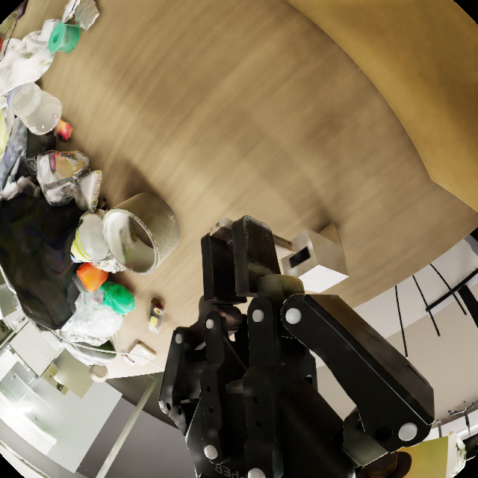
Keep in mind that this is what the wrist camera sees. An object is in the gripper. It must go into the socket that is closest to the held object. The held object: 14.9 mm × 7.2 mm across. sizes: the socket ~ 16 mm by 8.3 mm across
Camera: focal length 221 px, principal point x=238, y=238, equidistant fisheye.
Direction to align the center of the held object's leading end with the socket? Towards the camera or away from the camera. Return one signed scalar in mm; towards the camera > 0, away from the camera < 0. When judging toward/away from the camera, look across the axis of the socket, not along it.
0.1
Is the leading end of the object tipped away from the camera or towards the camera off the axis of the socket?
Away
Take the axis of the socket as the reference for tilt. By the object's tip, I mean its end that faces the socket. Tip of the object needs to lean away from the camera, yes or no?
No
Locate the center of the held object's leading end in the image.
x=285, y=252
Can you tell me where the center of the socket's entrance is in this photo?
x=299, y=257
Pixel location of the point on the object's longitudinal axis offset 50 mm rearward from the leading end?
x=222, y=228
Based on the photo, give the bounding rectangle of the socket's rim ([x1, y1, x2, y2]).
[290, 247, 309, 267]
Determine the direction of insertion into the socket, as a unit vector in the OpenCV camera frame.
[0.81, 0.30, 0.50]
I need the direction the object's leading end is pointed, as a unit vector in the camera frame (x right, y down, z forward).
[0.75, 0.27, 0.60]
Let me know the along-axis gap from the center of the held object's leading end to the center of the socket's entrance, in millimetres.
13.4 mm
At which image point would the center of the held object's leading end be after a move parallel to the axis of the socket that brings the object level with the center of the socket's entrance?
x=299, y=257
